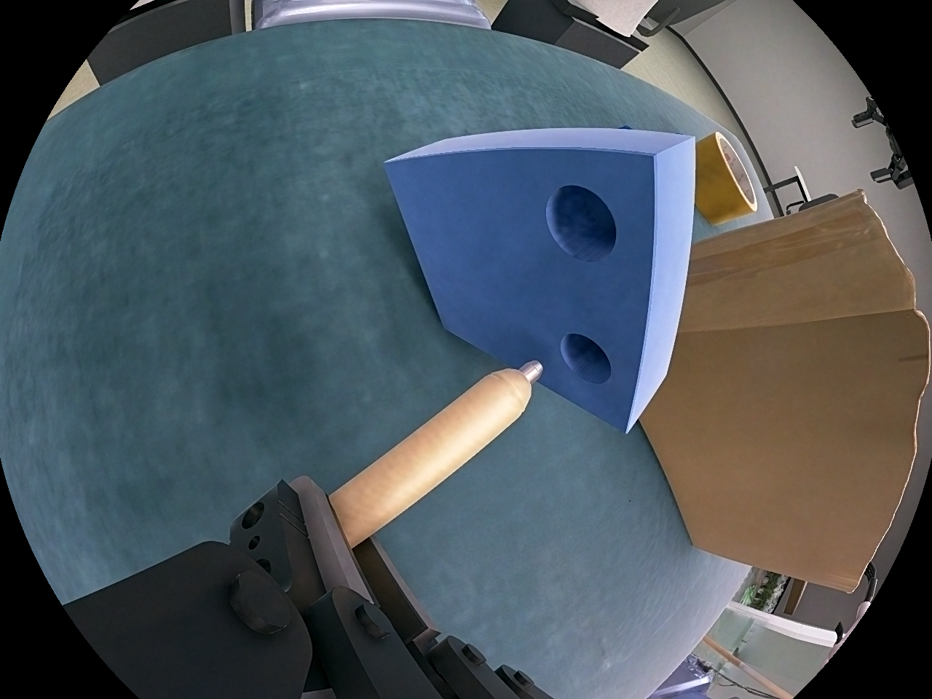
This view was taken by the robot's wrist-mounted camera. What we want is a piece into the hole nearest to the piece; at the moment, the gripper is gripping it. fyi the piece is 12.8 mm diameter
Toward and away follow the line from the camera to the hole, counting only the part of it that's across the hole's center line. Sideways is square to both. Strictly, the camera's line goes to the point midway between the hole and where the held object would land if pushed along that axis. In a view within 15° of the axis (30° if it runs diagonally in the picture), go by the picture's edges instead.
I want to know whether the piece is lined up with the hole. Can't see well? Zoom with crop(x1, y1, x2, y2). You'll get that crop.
crop(380, 200, 710, 530)
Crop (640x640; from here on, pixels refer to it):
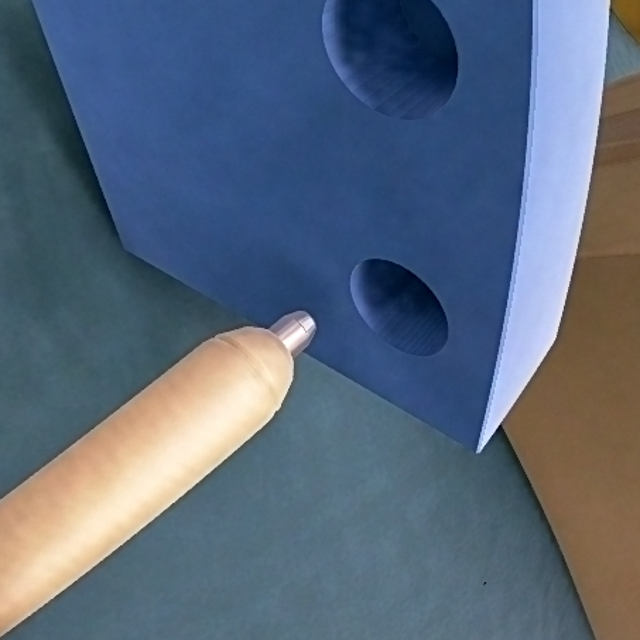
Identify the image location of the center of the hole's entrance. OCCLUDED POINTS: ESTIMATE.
(397, 309)
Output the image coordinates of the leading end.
(308, 319)
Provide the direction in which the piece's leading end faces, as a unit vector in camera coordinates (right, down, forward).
[0.76, -0.57, 0.30]
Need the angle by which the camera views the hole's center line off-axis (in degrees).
54.5
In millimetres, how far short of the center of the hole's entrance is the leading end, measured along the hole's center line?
6.5 mm
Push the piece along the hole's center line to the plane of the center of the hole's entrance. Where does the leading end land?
(338, 290)
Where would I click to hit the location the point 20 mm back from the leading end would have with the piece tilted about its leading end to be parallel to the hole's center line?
(200, 419)
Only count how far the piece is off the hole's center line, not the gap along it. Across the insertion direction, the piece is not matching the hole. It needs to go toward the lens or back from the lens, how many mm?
Toward the lens, 6.8 mm.
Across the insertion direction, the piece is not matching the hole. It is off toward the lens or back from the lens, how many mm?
Back from the lens, 6.8 mm.
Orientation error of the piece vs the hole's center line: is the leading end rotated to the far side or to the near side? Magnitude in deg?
3.2° to the near side
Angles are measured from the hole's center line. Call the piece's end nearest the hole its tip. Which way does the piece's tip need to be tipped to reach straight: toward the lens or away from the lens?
Away from the lens, by 3.2°.
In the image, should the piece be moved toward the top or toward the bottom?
Bottom
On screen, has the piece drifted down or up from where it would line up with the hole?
Up
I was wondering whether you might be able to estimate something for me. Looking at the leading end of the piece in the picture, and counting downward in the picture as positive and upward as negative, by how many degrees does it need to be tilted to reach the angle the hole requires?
-2.4°
